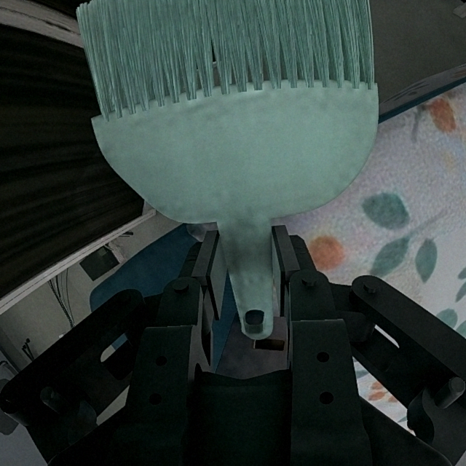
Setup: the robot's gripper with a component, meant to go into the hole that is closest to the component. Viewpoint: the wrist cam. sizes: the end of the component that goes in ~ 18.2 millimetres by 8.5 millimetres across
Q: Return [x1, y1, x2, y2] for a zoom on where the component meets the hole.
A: [210, 240, 340, 370]
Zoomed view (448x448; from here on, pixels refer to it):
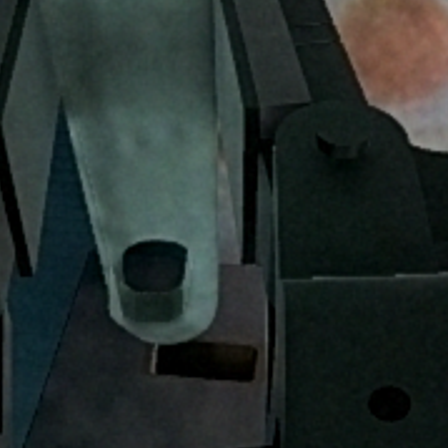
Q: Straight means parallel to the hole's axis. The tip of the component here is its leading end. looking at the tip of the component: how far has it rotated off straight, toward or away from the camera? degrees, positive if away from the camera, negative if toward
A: +9°
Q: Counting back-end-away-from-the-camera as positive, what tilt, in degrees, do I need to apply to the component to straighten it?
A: 9 degrees
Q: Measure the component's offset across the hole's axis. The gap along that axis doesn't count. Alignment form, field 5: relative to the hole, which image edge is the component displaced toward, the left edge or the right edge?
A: Left edge
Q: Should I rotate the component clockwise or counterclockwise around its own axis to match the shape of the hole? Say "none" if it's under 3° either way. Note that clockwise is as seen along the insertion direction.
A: clockwise
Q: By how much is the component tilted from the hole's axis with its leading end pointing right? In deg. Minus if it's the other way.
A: 5
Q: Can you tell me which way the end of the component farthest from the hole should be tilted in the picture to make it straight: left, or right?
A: Right
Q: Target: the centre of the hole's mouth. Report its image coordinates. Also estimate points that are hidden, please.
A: (205, 360)
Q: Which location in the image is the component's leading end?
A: (169, 329)
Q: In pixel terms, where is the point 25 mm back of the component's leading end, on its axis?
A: (159, 234)
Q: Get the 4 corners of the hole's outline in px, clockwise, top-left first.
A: (156, 336), (258, 346), (256, 383), (149, 373)
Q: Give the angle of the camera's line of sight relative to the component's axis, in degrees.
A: 38°
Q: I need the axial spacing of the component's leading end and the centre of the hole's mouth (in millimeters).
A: 8.2 mm
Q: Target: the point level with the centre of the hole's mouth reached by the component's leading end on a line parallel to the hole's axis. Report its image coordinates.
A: (167, 360)
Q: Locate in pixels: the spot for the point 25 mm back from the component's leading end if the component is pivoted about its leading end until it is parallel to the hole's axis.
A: (175, 219)
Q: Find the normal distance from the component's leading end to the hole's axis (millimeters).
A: 7.1 mm
